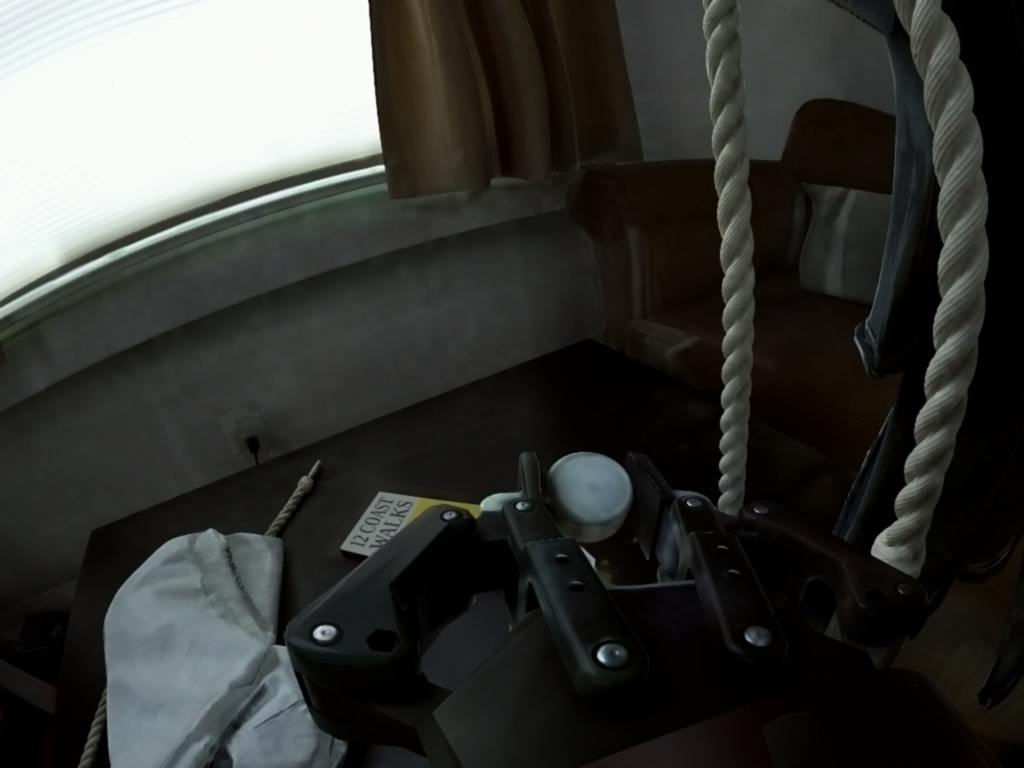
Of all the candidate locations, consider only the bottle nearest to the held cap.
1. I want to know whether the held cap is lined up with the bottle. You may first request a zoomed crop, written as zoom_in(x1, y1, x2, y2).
zoom_in(510, 460, 690, 640)
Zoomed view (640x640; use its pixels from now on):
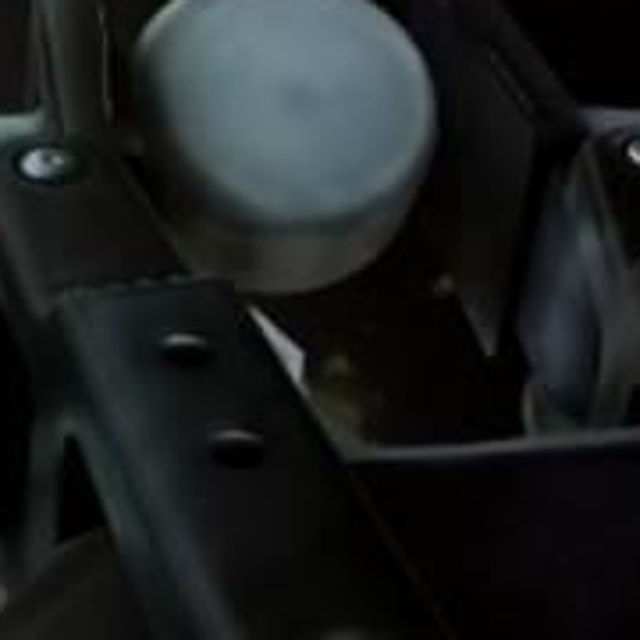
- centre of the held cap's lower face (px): [264, 159]
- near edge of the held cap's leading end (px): [269, 295]
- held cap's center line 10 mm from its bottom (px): [280, 103]
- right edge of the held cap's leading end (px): [412, 157]
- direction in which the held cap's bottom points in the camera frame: [-0.03, 0.71, 0.70]
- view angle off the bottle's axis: 39°
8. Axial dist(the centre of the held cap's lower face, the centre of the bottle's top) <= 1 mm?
no
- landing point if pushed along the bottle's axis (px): [276, 383]
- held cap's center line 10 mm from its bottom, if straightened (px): [259, 81]
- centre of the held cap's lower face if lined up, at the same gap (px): [174, 155]
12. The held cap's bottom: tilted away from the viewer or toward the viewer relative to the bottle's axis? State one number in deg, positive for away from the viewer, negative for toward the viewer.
16
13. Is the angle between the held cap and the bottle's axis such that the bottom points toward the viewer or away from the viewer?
away
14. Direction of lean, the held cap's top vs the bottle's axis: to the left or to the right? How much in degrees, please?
10° right
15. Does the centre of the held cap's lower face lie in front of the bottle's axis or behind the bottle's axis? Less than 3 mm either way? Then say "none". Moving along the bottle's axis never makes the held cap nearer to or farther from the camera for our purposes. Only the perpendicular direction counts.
none
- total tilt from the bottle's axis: 19°
